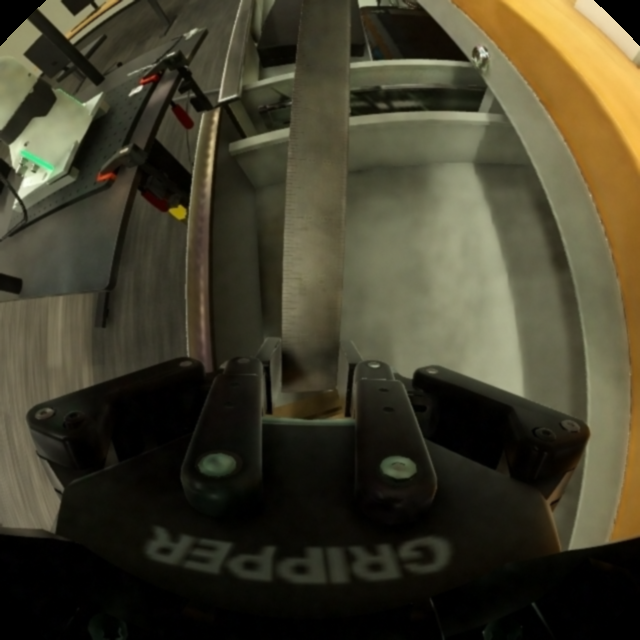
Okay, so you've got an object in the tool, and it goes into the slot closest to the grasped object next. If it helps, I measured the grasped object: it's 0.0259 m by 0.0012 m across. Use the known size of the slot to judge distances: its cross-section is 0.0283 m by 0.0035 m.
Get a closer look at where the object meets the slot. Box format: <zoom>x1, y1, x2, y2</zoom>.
<zoom>130, 100, 480, 450</zoom>
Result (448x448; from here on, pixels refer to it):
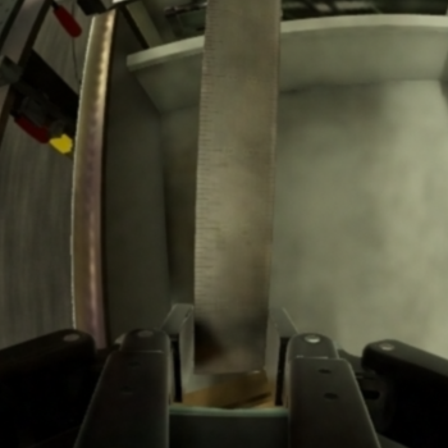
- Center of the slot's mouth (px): (253, 399)
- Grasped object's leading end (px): (229, 372)
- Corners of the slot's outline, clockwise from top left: (214, 408), (289, 385), (292, 389), (216, 413)
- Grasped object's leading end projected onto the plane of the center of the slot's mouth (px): (235, 393)

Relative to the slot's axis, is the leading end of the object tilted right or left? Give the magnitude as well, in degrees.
Left, 15.3°

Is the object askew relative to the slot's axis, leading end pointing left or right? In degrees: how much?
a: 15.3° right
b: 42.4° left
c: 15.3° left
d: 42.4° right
c

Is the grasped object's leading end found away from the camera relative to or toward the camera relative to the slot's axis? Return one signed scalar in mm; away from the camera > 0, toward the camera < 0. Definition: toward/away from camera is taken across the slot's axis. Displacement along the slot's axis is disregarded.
7.9

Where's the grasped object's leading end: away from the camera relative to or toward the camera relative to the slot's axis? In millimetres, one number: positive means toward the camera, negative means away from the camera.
-7.9

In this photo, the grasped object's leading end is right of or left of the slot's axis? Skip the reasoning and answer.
Left
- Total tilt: 15.4°
